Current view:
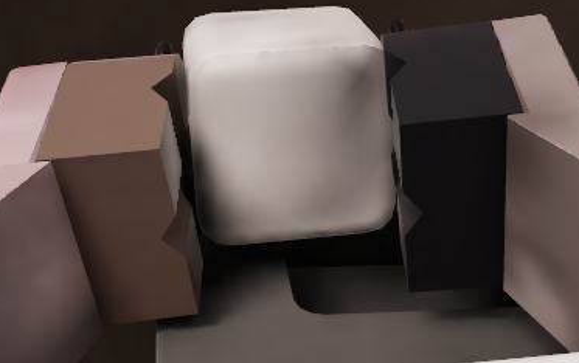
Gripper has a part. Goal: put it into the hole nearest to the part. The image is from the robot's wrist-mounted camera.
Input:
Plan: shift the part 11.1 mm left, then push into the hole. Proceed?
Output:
No. That move goes the wrong way. Tilt the part's rear end 5.8 degrees right and 5.7 degrees to the near side, pivoting on its leading end. Shift the part 11.1 mm right. Then slide it straight in.
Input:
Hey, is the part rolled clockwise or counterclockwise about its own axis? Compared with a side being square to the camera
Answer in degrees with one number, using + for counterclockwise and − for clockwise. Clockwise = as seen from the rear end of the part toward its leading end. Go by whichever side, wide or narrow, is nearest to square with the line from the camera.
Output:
6.4
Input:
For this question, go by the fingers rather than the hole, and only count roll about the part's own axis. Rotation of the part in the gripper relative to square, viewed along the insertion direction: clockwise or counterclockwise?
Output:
Counterclockwise
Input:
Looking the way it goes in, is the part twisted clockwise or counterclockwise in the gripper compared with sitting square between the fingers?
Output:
It's twisted counterclockwise in the gripper.
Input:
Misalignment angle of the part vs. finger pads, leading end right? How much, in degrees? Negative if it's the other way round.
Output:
-4.2
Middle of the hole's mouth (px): [395, 243]
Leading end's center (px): [289, 206]
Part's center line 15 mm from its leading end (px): [283, 62]
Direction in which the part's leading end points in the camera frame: [0.02, 0.94, 0.34]
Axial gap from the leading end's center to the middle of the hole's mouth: 3.8 mm
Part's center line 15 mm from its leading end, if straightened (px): [298, 68]
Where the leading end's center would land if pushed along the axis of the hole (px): [287, 238]
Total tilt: 8.1 degrees
